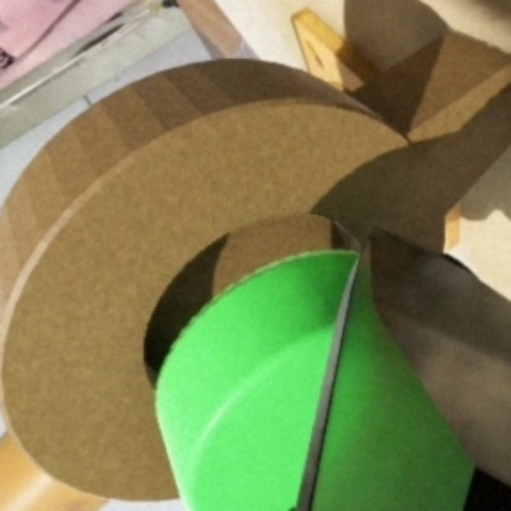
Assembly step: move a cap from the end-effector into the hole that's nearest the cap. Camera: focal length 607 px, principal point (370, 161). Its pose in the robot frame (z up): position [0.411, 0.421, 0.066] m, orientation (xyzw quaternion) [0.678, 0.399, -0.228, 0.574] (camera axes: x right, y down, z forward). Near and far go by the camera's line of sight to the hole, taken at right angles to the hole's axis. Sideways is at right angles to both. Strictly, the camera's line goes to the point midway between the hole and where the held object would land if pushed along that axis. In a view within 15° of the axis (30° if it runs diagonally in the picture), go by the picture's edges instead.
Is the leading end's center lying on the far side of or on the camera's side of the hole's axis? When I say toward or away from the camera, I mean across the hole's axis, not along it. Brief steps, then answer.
Leading end at (296, 362), hole at (266, 319)
Gap along the axis ≈ 13.7 mm
Pushed straight in, it lands at (251, 298)
Its miss has a component of 26.1 px towards the camera
Scale that way ≈ 4.98 px/mm
Offset = 26.1 / 4.98 = 5.2 mm
Answer: Camera's side
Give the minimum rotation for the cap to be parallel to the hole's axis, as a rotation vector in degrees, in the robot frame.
[-5, 3, -1]
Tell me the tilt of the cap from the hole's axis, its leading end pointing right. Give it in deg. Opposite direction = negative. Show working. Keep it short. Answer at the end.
Leading end at (296, 362)
10 mm back along its center line: (330, 427)
If it were straight, that would be at (337, 421)
The difference has a component of 8.9 px left
At about 9.52 px/mm, that's 8.9 / 9.52 = 0.9 mm
Its rear end leans asin(0.9 / 10) = 5° that way, so its leading end points right
Answer: 5
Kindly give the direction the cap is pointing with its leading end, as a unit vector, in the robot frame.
[-0.52, -0.85, -0.09]
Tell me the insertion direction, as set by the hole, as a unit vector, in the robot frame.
[-0.53, -0.85, 0.00]
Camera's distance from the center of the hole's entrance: 9.2 cm
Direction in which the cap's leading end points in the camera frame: [-0.47, -0.46, 0.76]
